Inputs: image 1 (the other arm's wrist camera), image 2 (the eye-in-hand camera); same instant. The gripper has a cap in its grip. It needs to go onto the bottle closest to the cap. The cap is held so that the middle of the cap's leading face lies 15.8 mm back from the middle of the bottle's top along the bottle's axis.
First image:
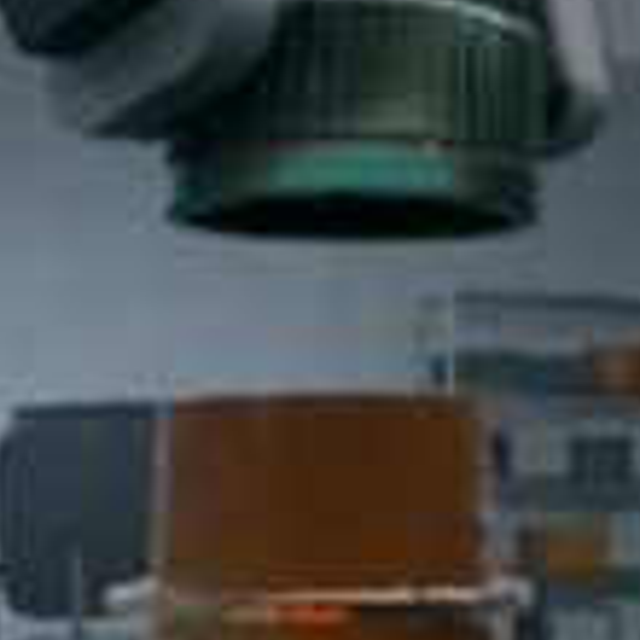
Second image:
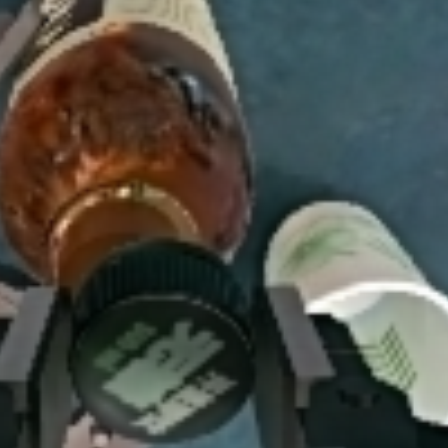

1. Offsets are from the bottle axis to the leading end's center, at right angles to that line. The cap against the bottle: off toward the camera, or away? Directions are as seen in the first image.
away
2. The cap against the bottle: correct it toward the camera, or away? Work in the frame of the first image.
toward the camera
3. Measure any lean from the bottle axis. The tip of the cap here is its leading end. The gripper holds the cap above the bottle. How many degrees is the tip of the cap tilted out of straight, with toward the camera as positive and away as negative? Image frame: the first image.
-1.9°
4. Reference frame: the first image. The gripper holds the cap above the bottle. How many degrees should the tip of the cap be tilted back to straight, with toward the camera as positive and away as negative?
+1.9°
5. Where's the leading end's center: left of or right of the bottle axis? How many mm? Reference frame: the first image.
right, 2.4 mm
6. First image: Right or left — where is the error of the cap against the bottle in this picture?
Right
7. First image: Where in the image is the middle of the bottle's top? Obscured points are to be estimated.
[323, 401]
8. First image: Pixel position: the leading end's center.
[351, 220]
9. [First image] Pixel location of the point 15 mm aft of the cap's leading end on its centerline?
[351, 48]
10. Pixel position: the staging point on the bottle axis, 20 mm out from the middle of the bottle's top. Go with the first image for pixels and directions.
[318, 149]
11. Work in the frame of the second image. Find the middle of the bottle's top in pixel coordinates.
[121, 291]
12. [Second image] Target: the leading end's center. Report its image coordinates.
[161, 314]
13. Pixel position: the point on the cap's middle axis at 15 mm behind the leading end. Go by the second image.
[161, 368]
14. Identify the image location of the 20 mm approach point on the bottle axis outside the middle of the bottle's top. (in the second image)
[117, 352]
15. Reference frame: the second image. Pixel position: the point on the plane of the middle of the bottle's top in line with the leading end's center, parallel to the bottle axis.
[161, 269]
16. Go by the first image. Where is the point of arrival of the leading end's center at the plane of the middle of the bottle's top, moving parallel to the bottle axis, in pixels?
[354, 406]
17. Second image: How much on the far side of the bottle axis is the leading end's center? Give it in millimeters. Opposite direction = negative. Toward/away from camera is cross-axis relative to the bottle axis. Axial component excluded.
-5.0
